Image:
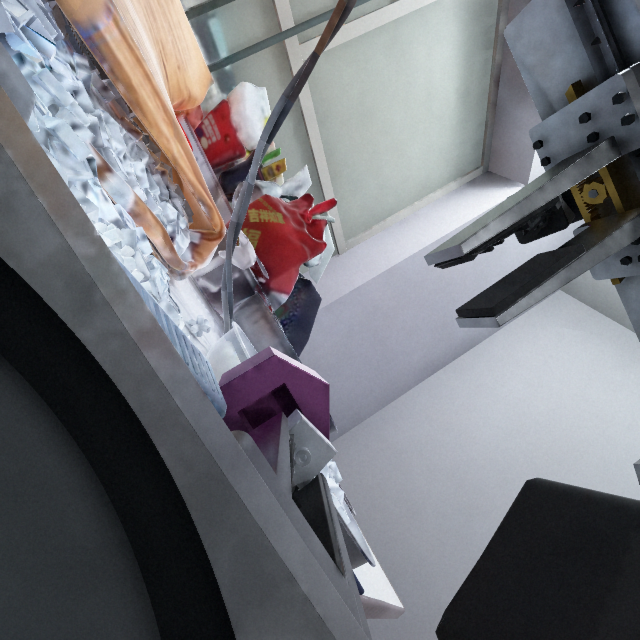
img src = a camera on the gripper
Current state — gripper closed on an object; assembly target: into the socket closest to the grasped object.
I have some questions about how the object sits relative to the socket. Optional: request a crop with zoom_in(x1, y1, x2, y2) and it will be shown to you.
zoom_in(220, 330, 430, 540)
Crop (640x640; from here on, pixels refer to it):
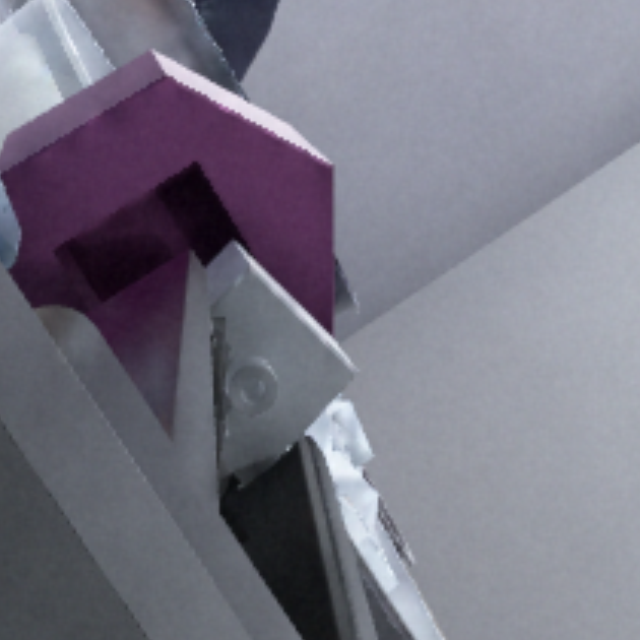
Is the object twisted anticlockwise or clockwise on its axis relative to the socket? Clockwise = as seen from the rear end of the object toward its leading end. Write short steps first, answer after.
Across its leading end, its midline runs from (178, 398) to (282, 288)
Matched to the socket, that would run from (167, 385) to (292, 301)
So it's rolled about 14° anticlockwise
Answer: anticlockwise
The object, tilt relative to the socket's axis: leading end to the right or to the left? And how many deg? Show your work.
Leading end at (231, 342)
10 mm back along its center line: (244, 371)
If it were straight, that would be at (242, 375)
The difference has a component of 2.9 px to the right
At about 9.02 px/mm, that's 2.9 / 9.02 = 0.3 mm
Its rear end leans asin(0.3 / 10) = 2° that way, so its leading end points to the left
Answer: left, 2 deg
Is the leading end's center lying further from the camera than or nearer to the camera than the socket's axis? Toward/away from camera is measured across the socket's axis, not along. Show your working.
Leading end at (231, 342), socket at (167, 273)
Gap along the axis ≈ 2.8 mm
Pushed straight in, it lands at (228, 334)
Its miss has a component of 78.3 px further from the camera
Scale that way ≈ 7.89 px/mm
Offset = 78.3 / 7.89 = 9.9 mm
Answer: further
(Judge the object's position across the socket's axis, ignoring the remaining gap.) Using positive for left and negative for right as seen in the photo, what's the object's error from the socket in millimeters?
-4.9 mm
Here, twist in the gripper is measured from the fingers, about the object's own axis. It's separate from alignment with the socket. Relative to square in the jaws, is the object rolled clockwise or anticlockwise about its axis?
anticlockwise
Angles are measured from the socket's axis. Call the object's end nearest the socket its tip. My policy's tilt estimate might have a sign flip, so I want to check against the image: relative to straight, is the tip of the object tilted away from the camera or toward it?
The tip is tilted away from the camera.
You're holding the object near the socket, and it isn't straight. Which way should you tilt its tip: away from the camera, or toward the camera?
toward
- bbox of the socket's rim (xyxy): [52, 160, 277, 386]
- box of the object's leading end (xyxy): [126, 238, 331, 447]
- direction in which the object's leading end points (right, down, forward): [-0.22, 0.02, 0.98]
